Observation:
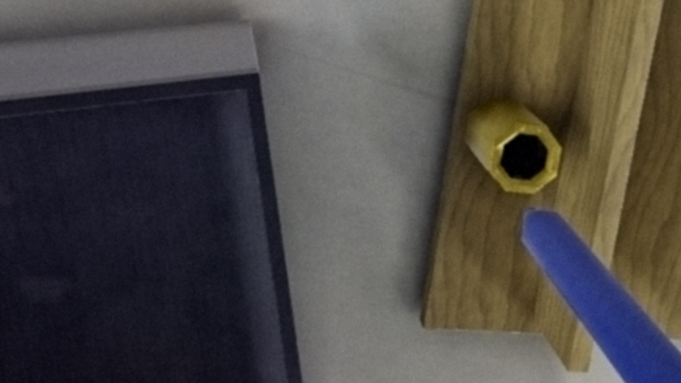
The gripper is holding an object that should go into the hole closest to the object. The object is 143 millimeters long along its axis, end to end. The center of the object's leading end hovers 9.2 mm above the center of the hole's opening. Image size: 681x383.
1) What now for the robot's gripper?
Shift the object 2.0 mm to the right and 10.3 mm toward the top of the picture. Then slide it straight in.

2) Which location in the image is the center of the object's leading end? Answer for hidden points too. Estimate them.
(528, 212)

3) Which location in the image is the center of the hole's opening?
(525, 158)

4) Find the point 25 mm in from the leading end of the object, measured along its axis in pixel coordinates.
(557, 248)

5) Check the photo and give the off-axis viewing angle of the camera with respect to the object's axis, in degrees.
23

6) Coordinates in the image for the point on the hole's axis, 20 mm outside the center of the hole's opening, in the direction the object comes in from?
(548, 182)

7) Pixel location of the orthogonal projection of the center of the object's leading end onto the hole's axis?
(535, 169)

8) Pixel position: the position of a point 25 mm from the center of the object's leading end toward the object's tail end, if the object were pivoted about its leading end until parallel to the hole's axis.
(559, 248)

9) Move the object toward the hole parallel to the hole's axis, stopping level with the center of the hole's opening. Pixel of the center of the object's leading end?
(518, 200)

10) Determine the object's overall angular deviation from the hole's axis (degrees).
1
